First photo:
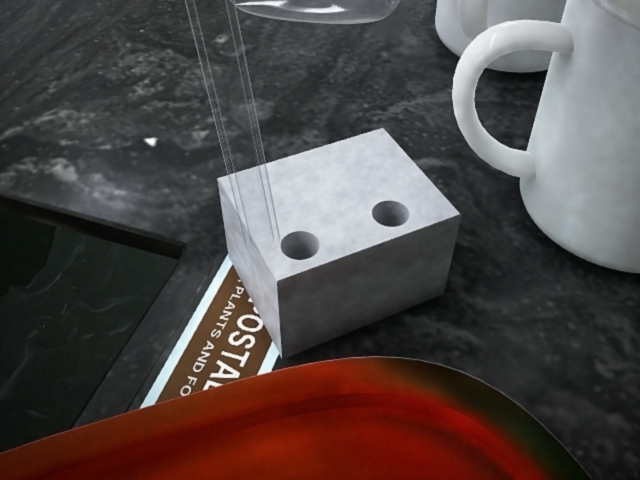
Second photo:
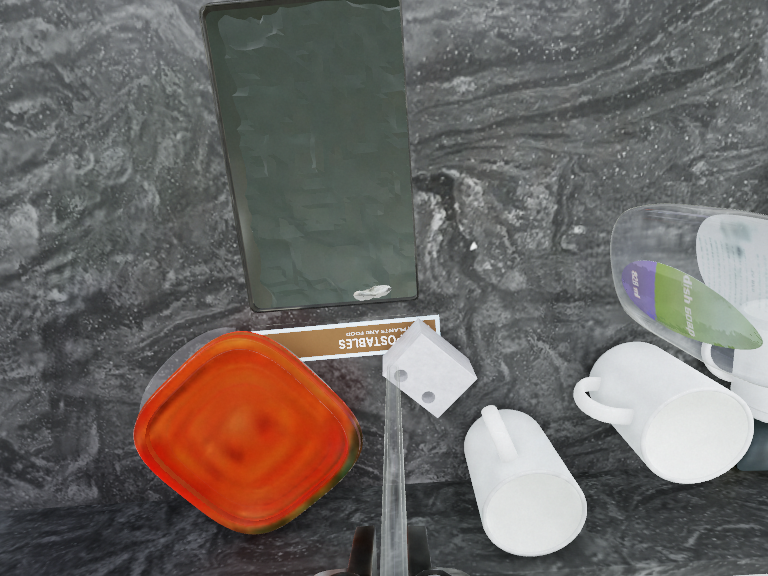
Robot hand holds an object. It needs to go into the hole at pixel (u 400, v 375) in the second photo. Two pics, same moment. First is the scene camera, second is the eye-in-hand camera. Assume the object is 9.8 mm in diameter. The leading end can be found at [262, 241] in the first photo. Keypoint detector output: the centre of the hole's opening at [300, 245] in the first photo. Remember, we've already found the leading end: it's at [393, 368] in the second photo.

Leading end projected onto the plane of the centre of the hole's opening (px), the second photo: [392, 366]
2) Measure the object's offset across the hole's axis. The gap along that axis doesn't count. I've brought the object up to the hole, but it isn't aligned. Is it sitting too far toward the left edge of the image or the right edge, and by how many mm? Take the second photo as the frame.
The left edge, 6.0 mm
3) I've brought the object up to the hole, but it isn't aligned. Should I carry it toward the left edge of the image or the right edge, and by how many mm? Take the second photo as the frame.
The right edge, 6.0 mm
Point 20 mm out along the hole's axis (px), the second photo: [401, 388]
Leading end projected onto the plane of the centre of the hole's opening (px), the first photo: [263, 251]
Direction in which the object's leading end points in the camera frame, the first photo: [0.09, 0.70, 0.71]
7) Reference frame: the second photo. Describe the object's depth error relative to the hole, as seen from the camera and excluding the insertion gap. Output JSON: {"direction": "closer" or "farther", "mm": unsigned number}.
{"direction": "closer", "mm": 8.8}
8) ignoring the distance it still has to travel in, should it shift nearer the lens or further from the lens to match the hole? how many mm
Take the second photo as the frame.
further from the lens, 8.8 mm
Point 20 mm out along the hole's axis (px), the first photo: [298, 193]
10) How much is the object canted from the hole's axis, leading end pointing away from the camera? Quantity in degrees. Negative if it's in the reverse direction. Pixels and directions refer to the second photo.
6
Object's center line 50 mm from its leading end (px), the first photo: [228, 87]
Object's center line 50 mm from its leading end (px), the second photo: [393, 395]
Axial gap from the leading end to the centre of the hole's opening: 0.0043 m
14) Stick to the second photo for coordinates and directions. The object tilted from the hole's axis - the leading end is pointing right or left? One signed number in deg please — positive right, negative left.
1
